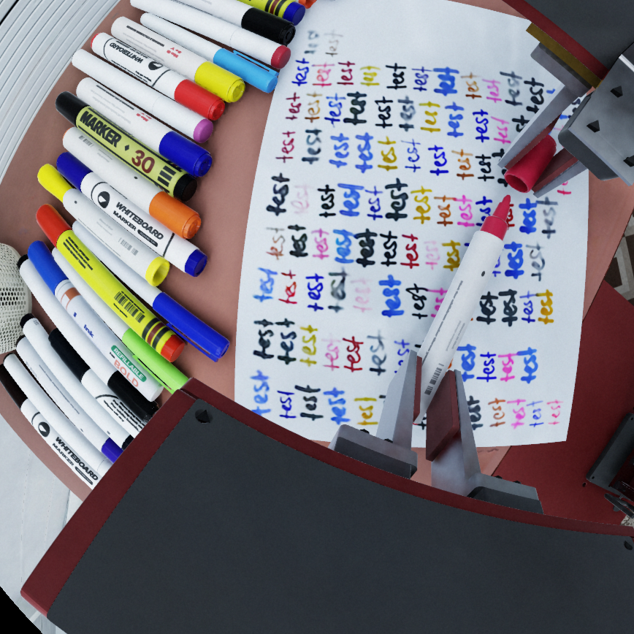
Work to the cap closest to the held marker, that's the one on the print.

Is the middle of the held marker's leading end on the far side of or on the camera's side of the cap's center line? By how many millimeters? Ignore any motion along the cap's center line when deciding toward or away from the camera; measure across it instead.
5 mm to the far side

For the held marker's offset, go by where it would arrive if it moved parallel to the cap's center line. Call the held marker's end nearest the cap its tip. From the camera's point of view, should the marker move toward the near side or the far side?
Toward the near side.

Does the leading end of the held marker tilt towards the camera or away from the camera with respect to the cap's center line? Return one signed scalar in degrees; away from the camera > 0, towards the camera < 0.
1

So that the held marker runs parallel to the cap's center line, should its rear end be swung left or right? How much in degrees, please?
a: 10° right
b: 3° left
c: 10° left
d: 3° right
c
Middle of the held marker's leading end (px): (509, 194)
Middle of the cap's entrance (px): (516, 183)
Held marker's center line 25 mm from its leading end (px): (491, 235)
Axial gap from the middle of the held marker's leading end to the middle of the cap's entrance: 6 mm
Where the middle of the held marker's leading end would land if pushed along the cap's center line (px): (514, 186)
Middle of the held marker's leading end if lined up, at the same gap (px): (510, 191)
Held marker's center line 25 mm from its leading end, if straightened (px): (483, 230)
